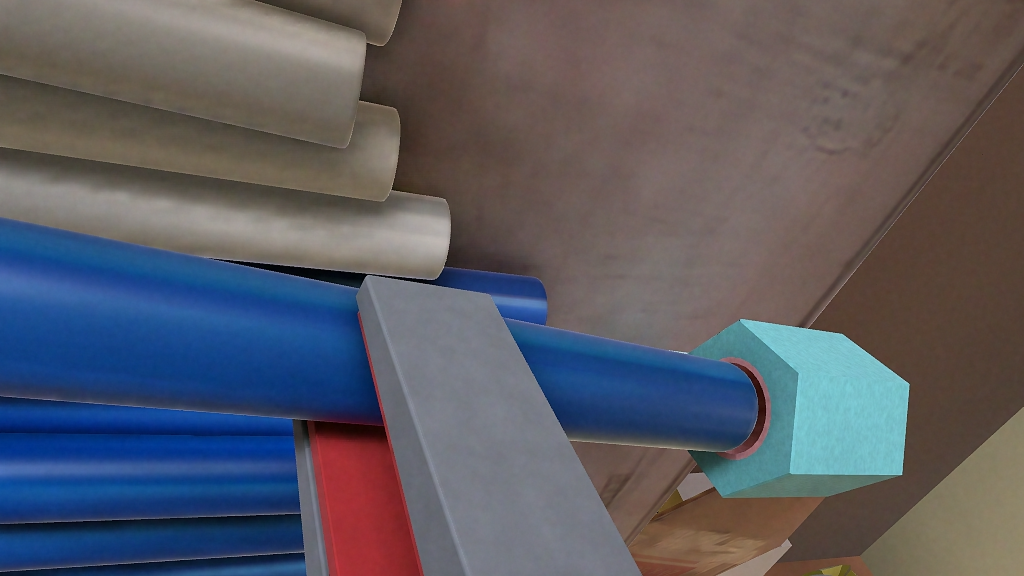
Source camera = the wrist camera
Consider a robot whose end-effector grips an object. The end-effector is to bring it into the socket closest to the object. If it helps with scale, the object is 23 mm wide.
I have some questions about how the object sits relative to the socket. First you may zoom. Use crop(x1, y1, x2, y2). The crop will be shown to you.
crop(480, 226, 830, 576)
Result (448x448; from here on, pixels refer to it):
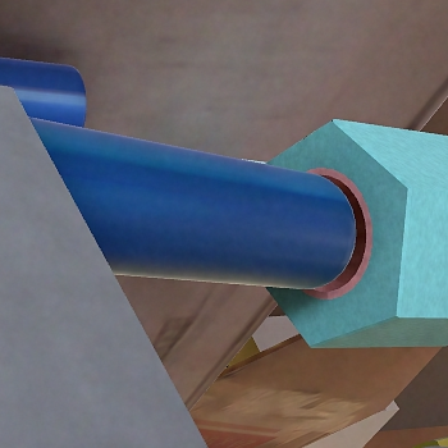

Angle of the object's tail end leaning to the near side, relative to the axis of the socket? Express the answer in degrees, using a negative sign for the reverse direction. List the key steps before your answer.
Leading end at (307, 230)
50 mm back along its center line: (116, 204)
If it were straight, that would be at (91, 216)
The difference has a component of 21.0 px to the near side
At about 2.91 px/mm, that's 21.0 / 2.91 = 7.2 mm
Its tail end leans asin(7.2 / 50) = 8° that way, so its leading end points to the far side
Answer: 8

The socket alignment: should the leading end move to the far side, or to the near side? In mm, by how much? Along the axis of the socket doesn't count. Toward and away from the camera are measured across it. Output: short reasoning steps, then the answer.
Leading end at (307, 230), socket at (320, 232)
Gap along the axis ≈ 5.1 mm
Pushed straight in, it lands at (326, 232)
Its miss has a component of 6.4 px to the near side
Scale that way ≈ 3.67 px/mm
Offset = 6.4 / 3.67 = 1.7 mm
Answer: far side, 1.7 mm

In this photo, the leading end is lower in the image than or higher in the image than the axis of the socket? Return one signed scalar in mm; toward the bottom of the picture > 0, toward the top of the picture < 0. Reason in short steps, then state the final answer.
Leading end at (307, 230), socket at (320, 232)
Gap along the axis ≈ 5.1 mm
Pushed straight in, it lands at (326, 232)
Its miss has a component of 0.8 px toward the top of the picture
Scale that way ≈ 4.93 px/mm
Offset = 0.8 / 4.93 = 0.2 mm
Answer: -0.2

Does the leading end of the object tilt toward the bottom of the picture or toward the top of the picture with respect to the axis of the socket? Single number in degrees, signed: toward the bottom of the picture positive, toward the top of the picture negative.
3
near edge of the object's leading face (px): (358, 234)
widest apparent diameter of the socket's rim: 116 px
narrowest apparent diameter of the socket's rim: 85 px
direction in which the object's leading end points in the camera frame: [0.83, 0.19, 0.53]
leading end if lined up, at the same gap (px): (301, 231)
